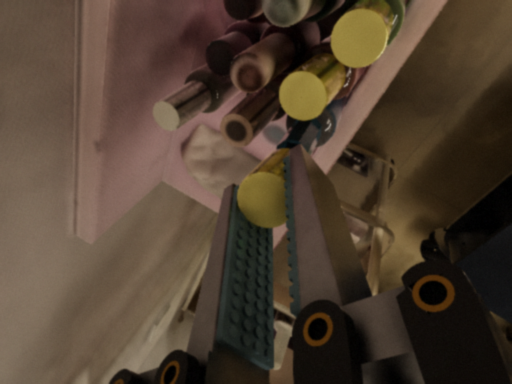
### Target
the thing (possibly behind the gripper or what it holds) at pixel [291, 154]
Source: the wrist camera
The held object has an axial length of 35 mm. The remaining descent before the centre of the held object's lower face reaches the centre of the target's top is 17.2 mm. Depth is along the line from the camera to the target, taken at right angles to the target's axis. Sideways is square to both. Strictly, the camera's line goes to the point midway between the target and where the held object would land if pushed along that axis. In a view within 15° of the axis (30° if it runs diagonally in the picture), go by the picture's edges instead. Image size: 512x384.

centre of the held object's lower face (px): (286, 171)
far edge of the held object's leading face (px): (274, 190)
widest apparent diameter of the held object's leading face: 49 px
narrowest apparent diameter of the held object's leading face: 46 px
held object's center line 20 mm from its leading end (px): (275, 186)
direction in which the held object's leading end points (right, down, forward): [0.28, -0.33, 0.90]
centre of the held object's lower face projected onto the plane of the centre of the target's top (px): (296, 153)
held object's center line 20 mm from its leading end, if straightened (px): (271, 197)
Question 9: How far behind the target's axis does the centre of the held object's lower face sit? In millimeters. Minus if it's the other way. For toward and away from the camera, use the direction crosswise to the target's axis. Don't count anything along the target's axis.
-1.8
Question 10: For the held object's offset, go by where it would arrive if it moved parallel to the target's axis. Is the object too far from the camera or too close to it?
Too close to the camera, by 1.8 mm.
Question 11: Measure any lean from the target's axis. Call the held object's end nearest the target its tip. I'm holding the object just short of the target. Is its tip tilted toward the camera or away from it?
Away from the camera.
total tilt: 14 degrees
